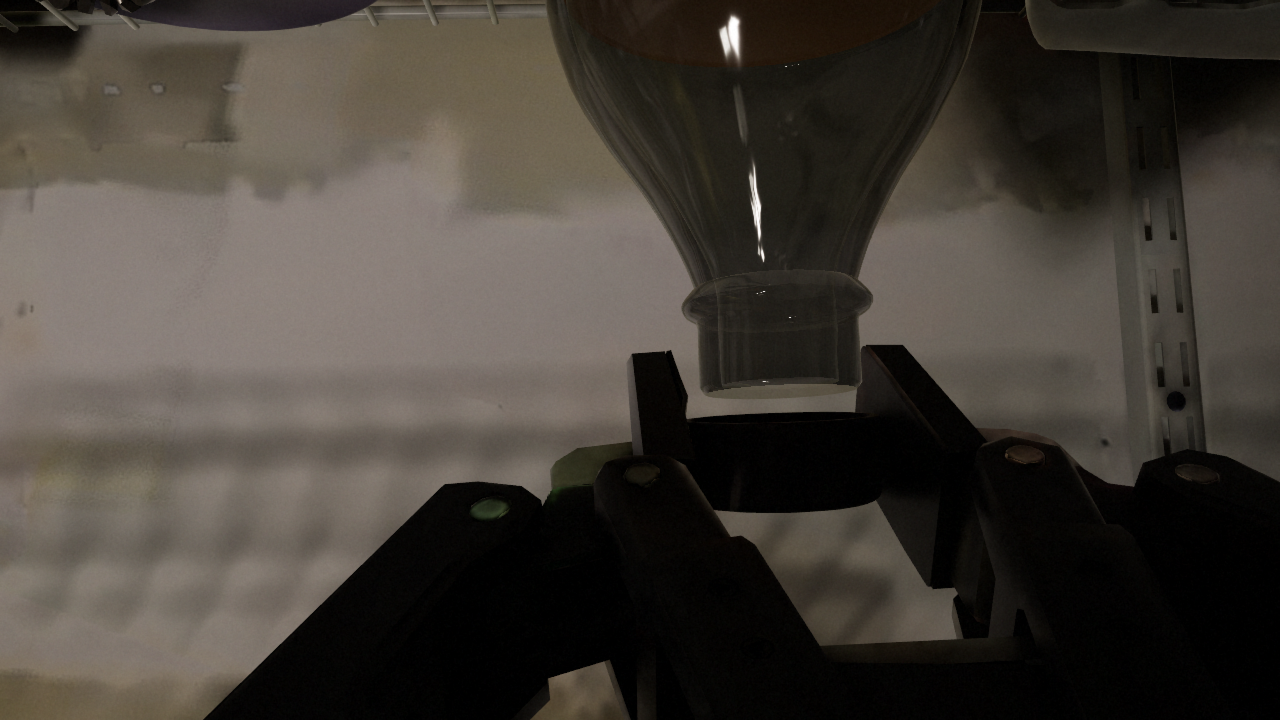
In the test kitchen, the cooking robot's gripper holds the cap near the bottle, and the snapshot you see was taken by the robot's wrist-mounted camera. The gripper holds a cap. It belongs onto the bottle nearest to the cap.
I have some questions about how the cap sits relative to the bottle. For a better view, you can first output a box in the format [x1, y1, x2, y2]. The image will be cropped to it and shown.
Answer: [630, 330, 940, 640]
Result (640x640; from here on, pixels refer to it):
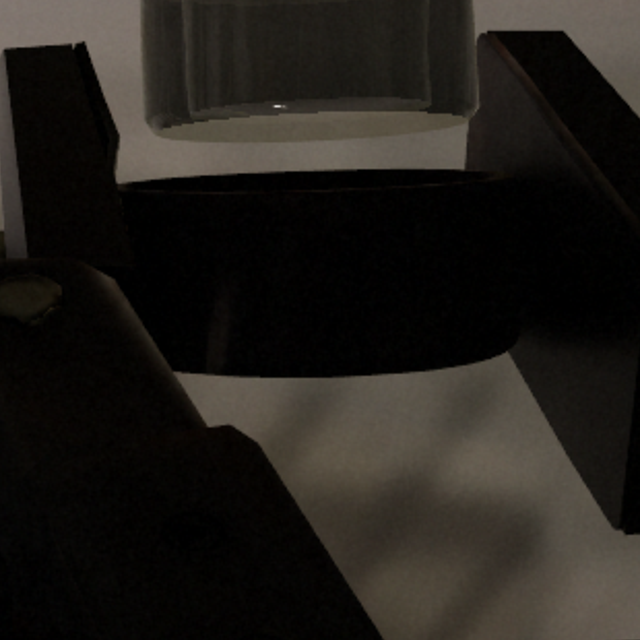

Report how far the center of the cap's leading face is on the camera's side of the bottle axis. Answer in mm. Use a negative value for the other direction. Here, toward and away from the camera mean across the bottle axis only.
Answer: -0.7

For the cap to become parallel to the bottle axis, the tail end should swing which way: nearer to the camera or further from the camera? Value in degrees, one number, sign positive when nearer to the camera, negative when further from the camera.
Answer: 7

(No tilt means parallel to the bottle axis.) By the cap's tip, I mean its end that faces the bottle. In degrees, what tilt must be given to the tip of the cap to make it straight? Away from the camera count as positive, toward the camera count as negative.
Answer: +7°

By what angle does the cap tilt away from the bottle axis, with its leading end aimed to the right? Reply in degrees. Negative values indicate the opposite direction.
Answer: 0
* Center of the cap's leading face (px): (309, 179)
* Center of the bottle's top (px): (308, 130)
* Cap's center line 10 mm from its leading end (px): (314, 314)
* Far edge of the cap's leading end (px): (308, 170)
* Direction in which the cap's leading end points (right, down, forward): [-0.04, -1.00, 0.01]
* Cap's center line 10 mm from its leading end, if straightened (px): (313, 315)
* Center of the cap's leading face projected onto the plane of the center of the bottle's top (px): (307, 131)
